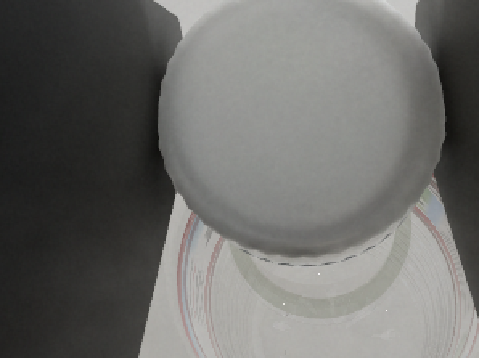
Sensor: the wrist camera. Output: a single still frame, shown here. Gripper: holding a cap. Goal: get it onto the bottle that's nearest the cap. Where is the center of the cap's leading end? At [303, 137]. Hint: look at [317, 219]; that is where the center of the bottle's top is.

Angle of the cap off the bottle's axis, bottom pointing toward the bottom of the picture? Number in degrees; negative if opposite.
-8.4
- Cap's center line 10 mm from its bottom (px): [299, 116]
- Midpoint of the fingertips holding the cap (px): [288, 45]
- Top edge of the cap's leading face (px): [297, 19]
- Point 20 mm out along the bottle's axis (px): [312, 184]
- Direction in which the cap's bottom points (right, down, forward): [0.13, 0.31, 0.94]
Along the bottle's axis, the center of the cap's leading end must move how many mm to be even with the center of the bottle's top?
Can't tell exactly when looking along the axis: roughly 27 to 40 mm. A look from the side would help.
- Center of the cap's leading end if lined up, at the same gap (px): [305, 137]
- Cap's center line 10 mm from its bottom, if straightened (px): [298, 103]
